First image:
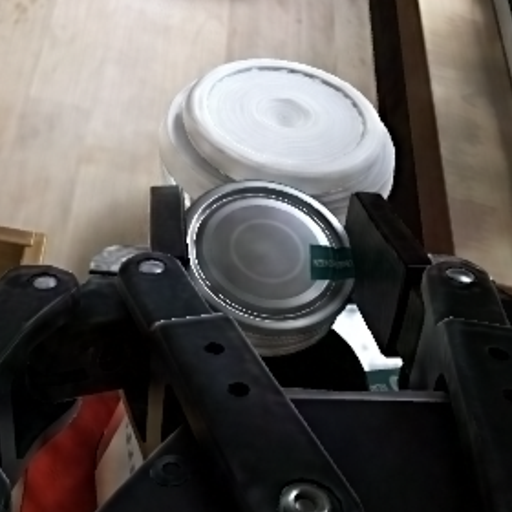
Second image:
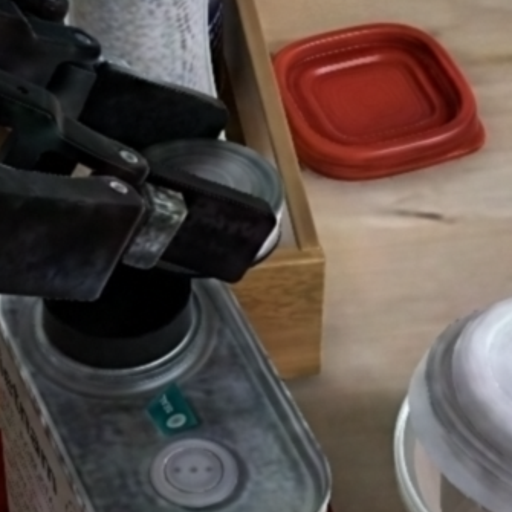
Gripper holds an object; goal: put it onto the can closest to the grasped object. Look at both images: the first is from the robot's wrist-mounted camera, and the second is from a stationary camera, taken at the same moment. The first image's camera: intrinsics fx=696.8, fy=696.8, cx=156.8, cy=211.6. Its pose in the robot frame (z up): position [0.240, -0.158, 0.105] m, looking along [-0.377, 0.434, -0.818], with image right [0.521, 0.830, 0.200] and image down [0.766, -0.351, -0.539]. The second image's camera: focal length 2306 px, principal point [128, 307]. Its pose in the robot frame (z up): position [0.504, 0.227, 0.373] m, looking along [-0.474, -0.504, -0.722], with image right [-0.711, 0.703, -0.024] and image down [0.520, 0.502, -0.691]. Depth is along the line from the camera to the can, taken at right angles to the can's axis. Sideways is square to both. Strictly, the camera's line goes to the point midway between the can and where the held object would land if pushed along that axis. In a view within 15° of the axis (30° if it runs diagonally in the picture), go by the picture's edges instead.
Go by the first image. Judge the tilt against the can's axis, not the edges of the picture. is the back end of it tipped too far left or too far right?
left
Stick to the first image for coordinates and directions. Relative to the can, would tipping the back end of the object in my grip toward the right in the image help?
Yes
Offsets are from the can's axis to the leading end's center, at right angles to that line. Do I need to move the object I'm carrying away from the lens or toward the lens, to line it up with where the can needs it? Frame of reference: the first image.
I need to move it toward the lens.
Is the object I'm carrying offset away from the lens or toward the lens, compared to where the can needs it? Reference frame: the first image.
It's offset away from the lens.
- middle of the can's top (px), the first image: [295, 382]
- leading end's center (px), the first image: [255, 278]
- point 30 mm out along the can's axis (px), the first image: [349, 333]
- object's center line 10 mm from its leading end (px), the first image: [264, 256]
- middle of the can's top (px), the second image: [116, 285]
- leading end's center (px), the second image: [197, 225]
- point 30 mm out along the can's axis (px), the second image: [113, 200]
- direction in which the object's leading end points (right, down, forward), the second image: [-0.01, 0.77, 0.64]
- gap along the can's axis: 6.1 mm
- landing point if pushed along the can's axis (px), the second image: [197, 242]
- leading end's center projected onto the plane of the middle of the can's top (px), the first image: [247, 289]
